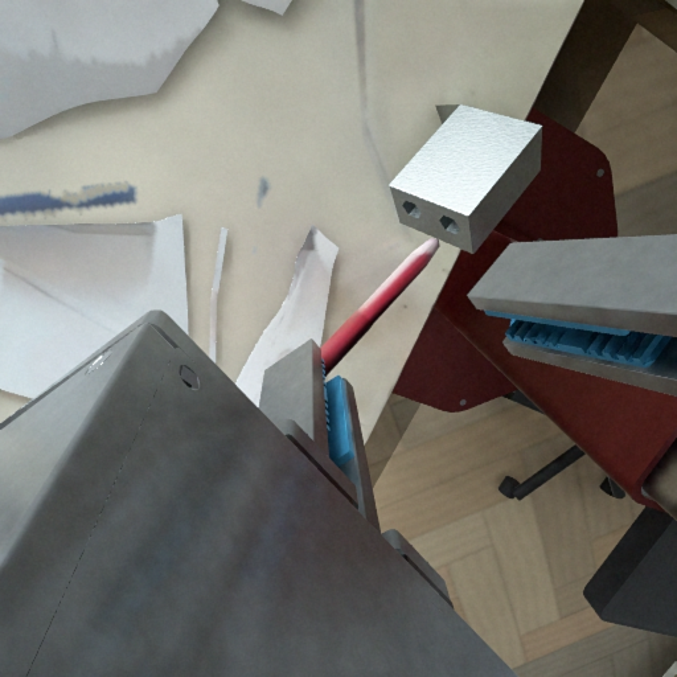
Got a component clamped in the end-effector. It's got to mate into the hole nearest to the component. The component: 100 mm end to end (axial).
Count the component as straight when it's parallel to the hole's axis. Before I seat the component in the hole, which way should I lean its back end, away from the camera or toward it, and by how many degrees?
Away from the camera, by 5 degrees.
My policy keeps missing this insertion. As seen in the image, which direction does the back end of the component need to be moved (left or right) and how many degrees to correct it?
Right, 3 degrees
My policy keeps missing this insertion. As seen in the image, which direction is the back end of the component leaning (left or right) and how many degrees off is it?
Left, 3 degrees
